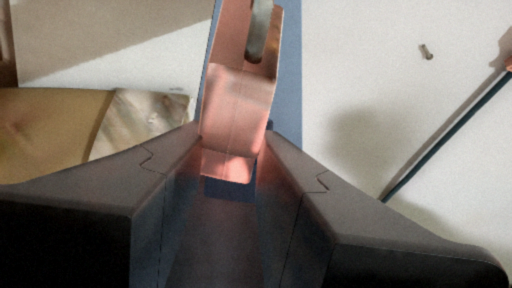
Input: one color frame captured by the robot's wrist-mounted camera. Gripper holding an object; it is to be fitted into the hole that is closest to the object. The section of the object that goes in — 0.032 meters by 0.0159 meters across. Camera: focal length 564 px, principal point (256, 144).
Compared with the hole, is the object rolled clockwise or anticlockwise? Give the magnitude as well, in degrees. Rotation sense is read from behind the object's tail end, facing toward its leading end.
clockwise, 2°

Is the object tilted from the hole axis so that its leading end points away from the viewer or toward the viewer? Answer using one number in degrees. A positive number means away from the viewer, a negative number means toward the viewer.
0

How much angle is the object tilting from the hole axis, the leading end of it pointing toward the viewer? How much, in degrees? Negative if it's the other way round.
0

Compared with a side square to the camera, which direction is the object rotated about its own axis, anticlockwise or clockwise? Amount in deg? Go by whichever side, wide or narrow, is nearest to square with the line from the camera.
anticlockwise, 1°

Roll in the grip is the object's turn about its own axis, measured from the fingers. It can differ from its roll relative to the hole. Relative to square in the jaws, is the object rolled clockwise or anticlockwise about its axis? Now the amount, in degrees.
clockwise, 2°

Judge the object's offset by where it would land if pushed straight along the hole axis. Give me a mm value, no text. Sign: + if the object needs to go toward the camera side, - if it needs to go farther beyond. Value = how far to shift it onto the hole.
-5.2

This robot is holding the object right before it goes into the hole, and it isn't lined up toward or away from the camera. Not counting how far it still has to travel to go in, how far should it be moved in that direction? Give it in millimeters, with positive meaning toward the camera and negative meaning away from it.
-5.2 mm
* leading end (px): (226, 154)
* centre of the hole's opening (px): (241, 154)
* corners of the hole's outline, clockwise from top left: (215, 109), (273, 119), (269, 206), (202, 196)
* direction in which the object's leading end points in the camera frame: [-0.17, 0.67, 0.72]
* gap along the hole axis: 4.8 mm
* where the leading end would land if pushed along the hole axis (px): (224, 164)
